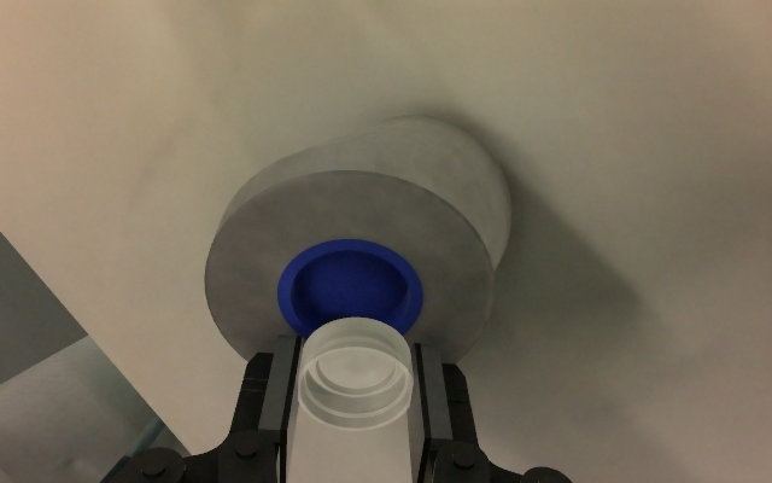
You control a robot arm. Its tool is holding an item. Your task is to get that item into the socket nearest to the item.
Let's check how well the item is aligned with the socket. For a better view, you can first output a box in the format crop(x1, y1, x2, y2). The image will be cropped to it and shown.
crop(180, 110, 500, 430)
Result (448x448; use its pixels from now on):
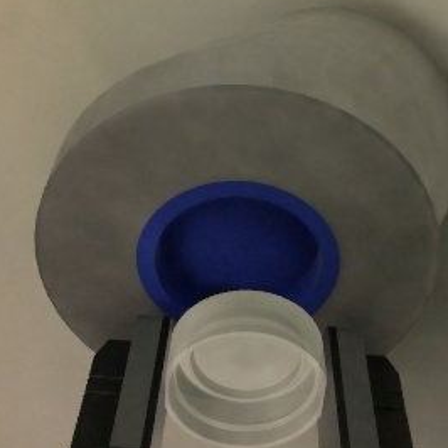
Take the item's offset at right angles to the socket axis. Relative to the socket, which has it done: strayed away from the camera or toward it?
away
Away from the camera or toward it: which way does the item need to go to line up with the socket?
toward
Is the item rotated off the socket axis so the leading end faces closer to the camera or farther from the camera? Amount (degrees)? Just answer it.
1° farther
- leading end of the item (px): [246, 347]
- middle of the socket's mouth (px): [238, 264]
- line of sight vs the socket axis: 40°
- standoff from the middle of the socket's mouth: 2.0 mm
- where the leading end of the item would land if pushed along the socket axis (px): [246, 340]
